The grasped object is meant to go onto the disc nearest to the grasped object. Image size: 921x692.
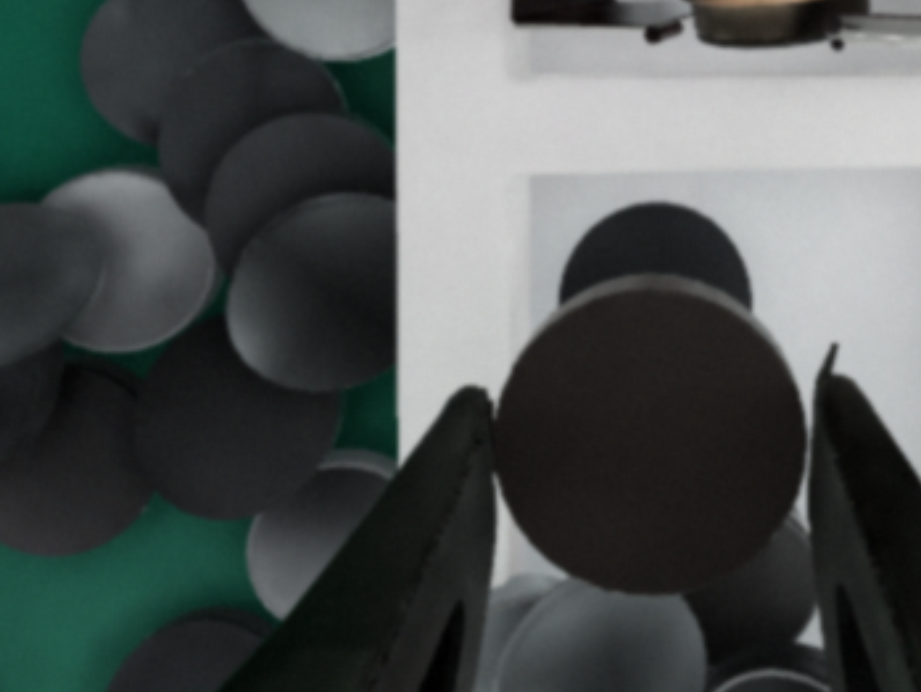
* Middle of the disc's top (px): [657, 305]
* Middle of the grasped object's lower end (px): [652, 416]
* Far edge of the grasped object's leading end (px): [674, 555]
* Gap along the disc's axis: 76.7 mm
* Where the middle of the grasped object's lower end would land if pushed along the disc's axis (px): [630, 244]
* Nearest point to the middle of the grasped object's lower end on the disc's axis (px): [697, 520]
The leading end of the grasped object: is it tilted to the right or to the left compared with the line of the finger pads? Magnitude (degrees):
0°
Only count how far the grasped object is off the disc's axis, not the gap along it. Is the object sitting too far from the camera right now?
No
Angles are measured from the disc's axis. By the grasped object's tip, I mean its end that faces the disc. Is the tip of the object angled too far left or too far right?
Too far right
